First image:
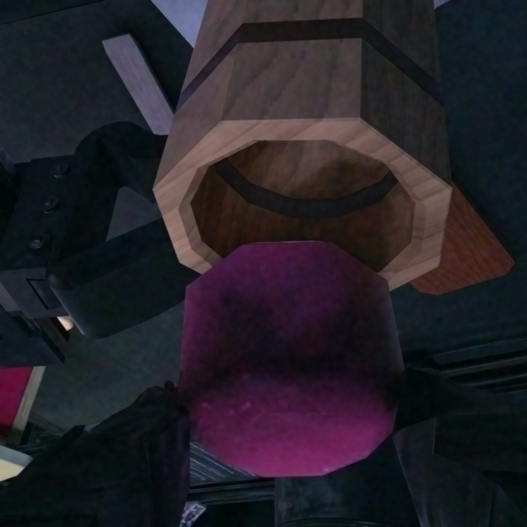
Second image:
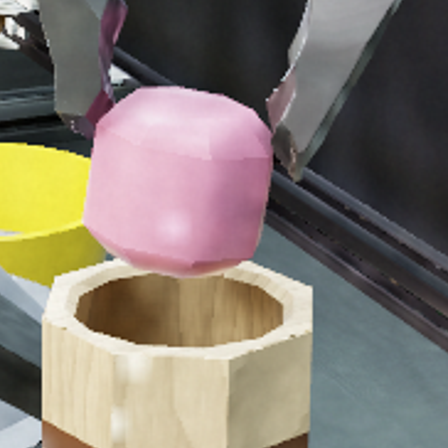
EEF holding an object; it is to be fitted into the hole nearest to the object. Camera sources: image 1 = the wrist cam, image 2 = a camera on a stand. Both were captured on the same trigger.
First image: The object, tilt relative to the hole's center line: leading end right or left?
Left
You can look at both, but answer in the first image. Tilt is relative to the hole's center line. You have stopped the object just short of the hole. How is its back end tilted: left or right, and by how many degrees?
Right, 7°
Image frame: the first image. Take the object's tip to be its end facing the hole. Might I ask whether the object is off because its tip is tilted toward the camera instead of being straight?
No
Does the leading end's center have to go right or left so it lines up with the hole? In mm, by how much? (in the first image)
Right, 1.6 mm
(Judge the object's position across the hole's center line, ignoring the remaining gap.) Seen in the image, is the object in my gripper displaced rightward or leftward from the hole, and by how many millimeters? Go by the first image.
Leftward, 1.6 mm
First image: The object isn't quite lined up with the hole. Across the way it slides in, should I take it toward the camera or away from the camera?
toward
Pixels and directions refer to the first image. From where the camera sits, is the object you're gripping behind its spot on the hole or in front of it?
Behind
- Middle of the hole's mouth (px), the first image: (301, 228)
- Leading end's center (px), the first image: (285, 283)
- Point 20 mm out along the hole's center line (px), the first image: (290, 345)
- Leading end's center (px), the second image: (168, 256)
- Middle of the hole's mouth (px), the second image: (180, 302)
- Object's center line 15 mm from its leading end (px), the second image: (182, 165)
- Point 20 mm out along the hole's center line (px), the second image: (181, 183)
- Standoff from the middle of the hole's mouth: 8.5 mm
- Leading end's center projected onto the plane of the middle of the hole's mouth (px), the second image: (167, 307)
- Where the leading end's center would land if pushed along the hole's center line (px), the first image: (290, 238)
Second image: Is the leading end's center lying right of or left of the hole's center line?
Left
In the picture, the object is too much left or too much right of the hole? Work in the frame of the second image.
Too much left
